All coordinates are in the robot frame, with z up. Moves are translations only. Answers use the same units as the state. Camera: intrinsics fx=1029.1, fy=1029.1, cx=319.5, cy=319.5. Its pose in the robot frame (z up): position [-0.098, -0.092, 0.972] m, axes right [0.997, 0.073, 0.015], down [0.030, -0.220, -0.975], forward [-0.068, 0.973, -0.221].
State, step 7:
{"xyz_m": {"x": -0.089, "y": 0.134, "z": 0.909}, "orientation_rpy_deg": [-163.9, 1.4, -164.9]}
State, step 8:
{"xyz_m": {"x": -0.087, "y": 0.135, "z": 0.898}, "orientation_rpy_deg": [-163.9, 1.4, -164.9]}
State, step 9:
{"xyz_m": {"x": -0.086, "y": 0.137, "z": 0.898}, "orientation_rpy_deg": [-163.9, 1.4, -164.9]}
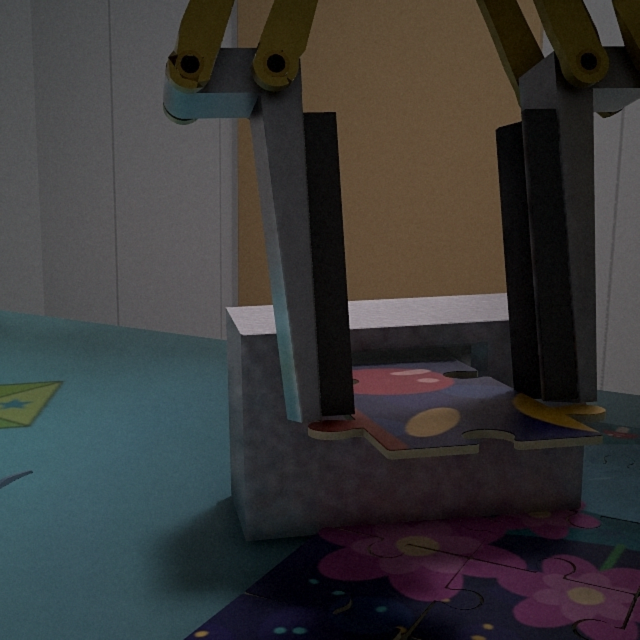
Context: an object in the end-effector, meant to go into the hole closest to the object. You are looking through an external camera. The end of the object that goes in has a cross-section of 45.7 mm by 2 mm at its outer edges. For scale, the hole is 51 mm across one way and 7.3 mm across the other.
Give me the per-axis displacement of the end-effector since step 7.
{"x": 0.003, "y": 0.003, "z": -0.011}
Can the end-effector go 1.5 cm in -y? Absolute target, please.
{"x": -0.086, "y": 0.122, "z": 0.898}
